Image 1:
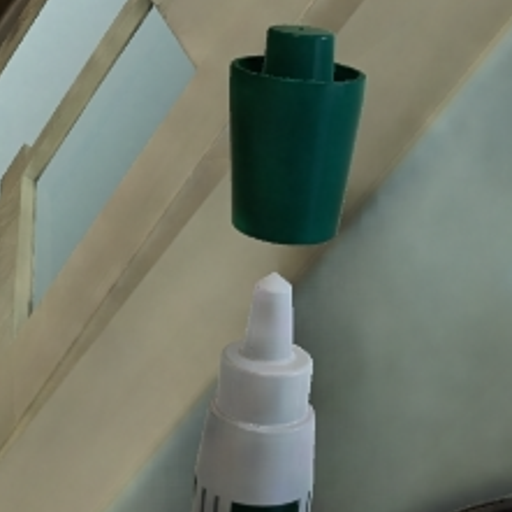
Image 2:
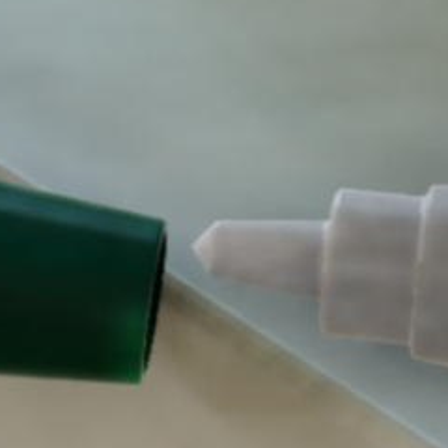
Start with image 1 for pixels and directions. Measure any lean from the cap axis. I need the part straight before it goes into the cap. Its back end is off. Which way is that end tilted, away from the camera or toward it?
Toward the camera.

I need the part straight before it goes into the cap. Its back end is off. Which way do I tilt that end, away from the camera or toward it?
Away from the camera.

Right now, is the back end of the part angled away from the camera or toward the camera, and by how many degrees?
Toward the camera, 3 degrees

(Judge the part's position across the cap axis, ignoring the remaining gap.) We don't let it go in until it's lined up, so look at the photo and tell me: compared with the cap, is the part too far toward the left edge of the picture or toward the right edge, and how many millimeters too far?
Toward the left edge, 0.7 mm

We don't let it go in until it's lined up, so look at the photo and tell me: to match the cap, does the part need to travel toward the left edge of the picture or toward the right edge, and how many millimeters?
Toward the right edge, 0.7 mm

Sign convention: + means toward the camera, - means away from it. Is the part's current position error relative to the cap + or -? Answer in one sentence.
The error is +.

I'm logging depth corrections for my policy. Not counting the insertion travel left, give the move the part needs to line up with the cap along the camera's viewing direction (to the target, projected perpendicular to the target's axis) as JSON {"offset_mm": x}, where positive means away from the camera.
{"offset_mm": 9.9}

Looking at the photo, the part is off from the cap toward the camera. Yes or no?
Yes
